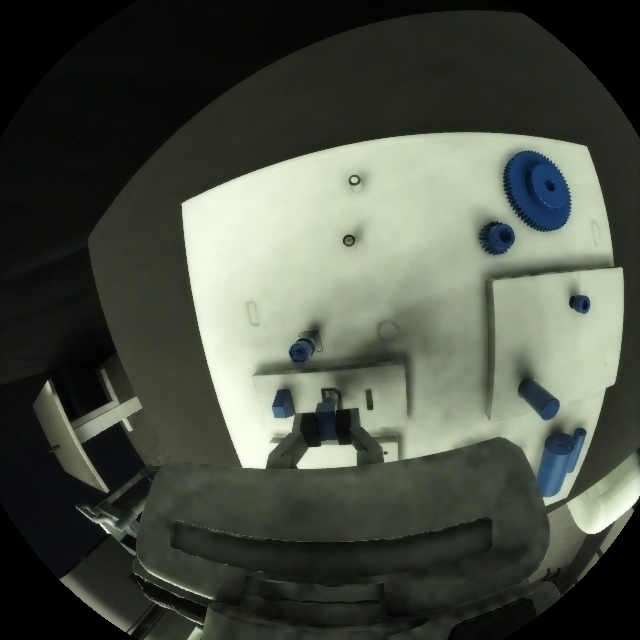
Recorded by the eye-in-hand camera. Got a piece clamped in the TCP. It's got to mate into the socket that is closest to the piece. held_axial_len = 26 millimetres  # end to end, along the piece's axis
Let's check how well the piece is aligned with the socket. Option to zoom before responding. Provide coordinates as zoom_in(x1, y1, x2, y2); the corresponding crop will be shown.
zoom_in(290, 370, 390, 470)
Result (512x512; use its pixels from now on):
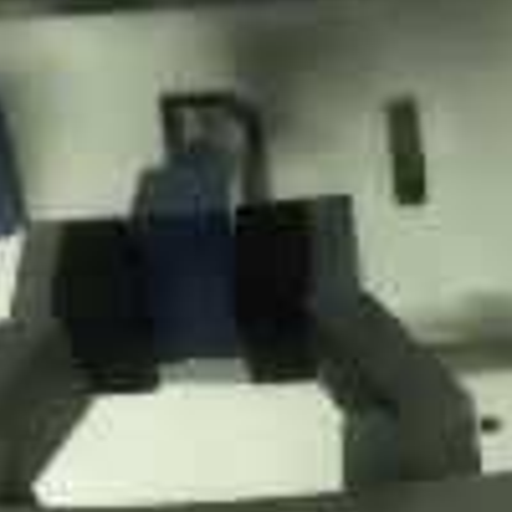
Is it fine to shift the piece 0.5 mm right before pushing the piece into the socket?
No. That move goes the wrong way. Tilt the piece's rear end 6 degrees left and 5 degrees away from the camera, pivoting on its leading end. Shift the piece 0.5 mm left. Then slide it straight in.
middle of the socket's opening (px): [218, 161]
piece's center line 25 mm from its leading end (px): [191, 289]
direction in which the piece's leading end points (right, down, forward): [0.12, -0.13, 0.99]
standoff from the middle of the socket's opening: 10.6 mm
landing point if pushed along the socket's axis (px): [222, 161]
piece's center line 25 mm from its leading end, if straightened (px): [166, 296]
